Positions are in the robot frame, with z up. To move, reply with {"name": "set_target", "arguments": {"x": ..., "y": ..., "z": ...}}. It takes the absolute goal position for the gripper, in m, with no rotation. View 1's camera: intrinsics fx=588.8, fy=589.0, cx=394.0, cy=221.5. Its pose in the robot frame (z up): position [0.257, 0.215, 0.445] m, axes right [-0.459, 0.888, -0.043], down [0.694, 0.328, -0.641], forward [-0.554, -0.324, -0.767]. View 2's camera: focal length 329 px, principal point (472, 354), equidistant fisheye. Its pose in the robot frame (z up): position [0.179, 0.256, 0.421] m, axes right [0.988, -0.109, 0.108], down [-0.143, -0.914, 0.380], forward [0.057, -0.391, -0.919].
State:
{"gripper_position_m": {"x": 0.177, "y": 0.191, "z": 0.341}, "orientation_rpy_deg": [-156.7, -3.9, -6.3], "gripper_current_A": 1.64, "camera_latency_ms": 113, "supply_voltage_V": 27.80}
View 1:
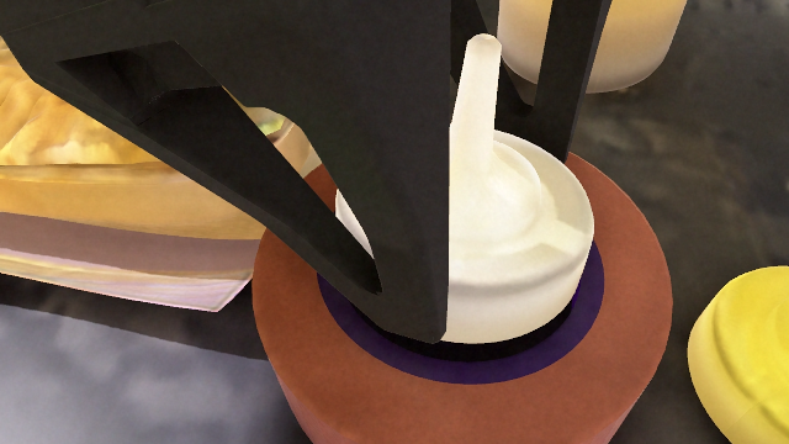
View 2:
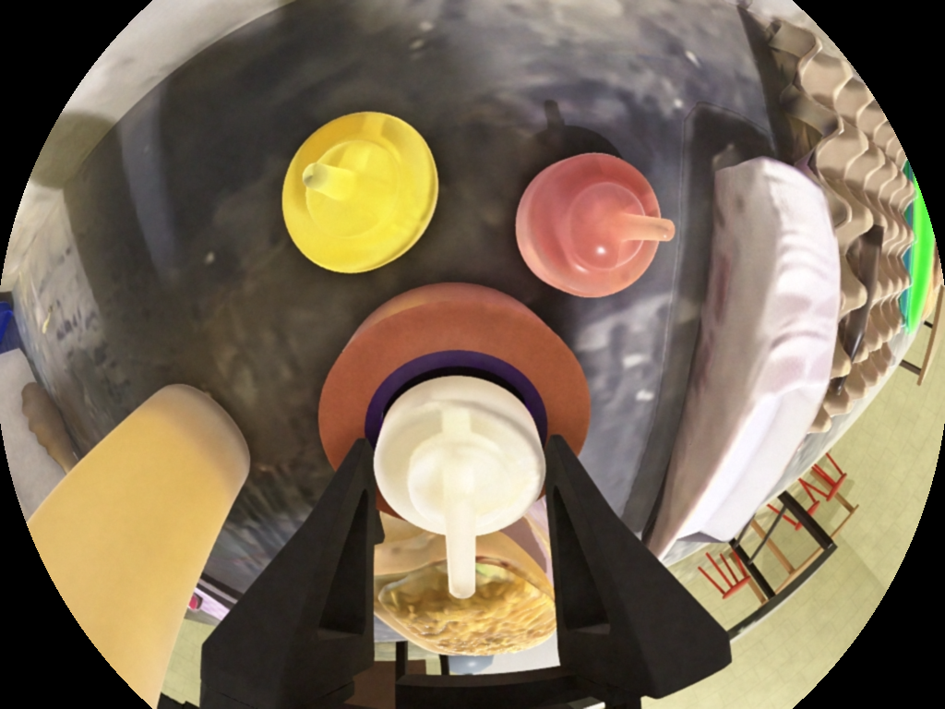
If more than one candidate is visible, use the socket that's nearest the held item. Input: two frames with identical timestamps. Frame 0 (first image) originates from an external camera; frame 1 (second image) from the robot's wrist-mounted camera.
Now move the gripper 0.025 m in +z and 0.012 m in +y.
{"name": "set_target", "arguments": {"x": 0.177, "y": 0.203, "z": 0.366}}
